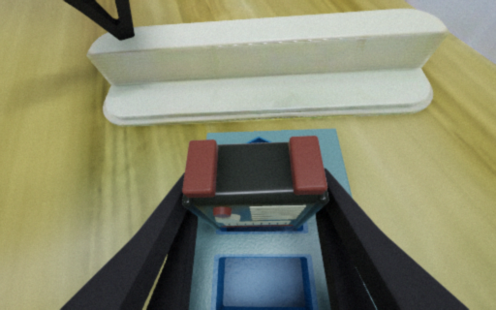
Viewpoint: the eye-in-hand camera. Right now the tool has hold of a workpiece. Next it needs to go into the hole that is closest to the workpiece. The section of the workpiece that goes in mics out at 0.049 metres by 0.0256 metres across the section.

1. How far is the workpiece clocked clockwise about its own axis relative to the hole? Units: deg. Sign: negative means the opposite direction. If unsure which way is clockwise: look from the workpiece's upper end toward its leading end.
-1
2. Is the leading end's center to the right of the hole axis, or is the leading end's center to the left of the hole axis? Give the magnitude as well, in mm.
Left, 2.6 mm
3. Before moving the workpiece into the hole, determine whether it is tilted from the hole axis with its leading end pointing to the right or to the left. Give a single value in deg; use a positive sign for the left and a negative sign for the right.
0
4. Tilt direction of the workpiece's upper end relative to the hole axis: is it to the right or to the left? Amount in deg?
0°
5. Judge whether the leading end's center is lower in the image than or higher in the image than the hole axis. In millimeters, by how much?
Higher, 0.1 mm
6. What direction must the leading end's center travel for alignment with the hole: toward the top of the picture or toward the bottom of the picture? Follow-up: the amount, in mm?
Down, 0.1 mm
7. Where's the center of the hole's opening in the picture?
(260, 209)
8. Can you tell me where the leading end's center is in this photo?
(256, 207)
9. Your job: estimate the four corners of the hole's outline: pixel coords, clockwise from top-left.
(222, 189), (298, 188), (303, 231), (220, 231)
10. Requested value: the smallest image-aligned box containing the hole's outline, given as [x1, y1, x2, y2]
[220, 188, 303, 231]
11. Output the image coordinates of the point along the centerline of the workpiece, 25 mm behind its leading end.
(255, 195)
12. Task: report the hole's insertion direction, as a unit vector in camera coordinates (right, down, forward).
[0.06, 0.47, 0.88]
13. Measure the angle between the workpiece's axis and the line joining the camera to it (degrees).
13°
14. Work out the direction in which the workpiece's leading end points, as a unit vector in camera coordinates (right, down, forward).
[0.06, 0.46, 0.89]
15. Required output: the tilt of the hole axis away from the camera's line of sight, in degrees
13°
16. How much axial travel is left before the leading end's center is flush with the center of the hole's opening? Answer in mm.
Unclear when looking along the axis: probably 0 to 13 mm. A side view would settle it.
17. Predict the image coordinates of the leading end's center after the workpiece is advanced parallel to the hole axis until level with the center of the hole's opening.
(256, 209)
